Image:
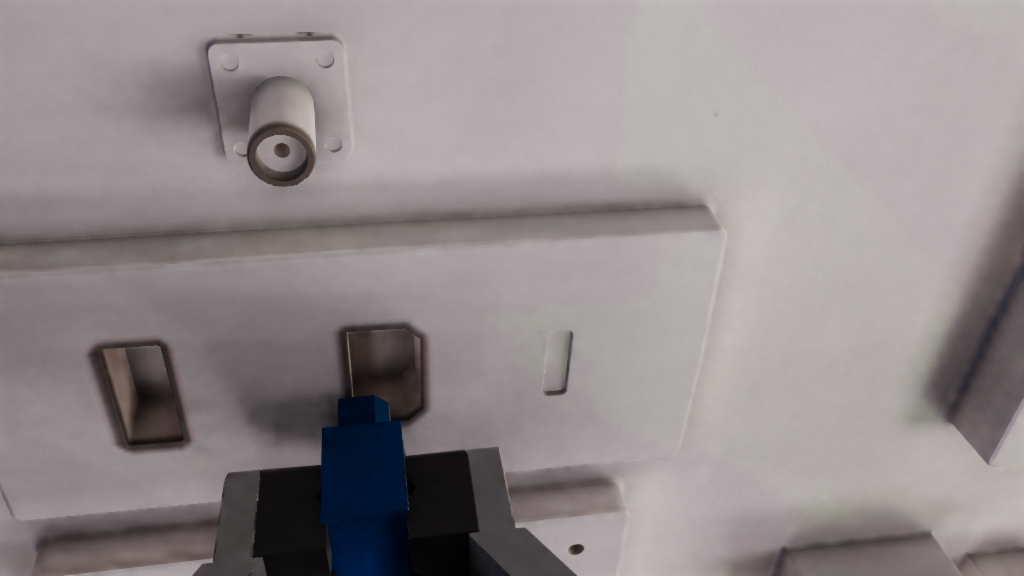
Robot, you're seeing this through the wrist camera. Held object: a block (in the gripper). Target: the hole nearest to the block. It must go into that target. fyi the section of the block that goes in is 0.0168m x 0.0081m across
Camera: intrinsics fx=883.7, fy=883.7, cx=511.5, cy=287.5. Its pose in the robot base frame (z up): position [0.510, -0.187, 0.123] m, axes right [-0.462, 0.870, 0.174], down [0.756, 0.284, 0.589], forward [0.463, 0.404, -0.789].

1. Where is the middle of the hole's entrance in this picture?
(386, 378)

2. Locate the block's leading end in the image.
(368, 432)

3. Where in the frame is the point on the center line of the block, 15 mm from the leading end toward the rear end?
(371, 502)

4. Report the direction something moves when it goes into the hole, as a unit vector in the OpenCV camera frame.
[-0.17, -0.59, 0.79]

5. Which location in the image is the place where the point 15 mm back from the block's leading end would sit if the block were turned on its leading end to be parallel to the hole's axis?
(372, 502)

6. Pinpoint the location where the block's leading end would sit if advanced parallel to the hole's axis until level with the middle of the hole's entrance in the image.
(367, 425)

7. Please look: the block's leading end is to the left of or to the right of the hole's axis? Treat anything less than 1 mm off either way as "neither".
left

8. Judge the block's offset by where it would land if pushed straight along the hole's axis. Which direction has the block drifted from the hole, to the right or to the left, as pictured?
It has drifted to the left.

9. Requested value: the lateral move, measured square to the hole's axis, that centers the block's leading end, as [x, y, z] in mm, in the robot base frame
[-10.8, -1.3, 0.0]

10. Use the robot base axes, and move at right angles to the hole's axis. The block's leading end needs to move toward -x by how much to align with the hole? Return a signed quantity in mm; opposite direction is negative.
11

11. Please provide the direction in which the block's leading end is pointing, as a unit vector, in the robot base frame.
[-0.01, 0.01, -1.00]

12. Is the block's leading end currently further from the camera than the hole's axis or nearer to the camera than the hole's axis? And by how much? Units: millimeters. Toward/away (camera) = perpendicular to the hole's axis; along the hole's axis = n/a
10 mm further

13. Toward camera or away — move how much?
10 mm toward the camera.

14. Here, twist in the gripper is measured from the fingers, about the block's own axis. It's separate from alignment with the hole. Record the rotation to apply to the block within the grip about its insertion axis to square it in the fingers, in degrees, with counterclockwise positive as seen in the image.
-2°

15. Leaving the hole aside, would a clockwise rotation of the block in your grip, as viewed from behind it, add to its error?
No

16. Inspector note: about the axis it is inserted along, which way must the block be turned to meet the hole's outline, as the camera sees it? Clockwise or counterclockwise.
clockwise

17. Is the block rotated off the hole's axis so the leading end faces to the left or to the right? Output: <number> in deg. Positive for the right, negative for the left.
1

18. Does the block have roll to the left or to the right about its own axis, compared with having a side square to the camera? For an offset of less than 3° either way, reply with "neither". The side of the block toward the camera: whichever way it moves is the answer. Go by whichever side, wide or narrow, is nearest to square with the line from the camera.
left
